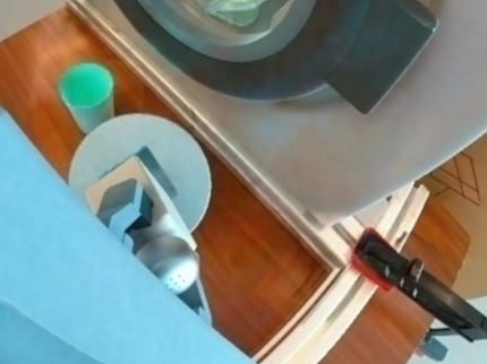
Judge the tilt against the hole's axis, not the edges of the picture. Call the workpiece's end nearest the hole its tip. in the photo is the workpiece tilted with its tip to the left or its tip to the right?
left
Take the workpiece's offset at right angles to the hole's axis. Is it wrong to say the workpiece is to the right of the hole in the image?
Yes
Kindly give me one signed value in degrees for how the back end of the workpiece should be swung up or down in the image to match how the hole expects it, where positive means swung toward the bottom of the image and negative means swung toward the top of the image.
-18°
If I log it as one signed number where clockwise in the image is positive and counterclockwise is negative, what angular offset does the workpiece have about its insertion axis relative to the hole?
-2°
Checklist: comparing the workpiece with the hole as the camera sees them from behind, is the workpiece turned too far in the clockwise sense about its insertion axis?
No
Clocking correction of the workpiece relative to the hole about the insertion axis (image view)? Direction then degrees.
CW 2 deg
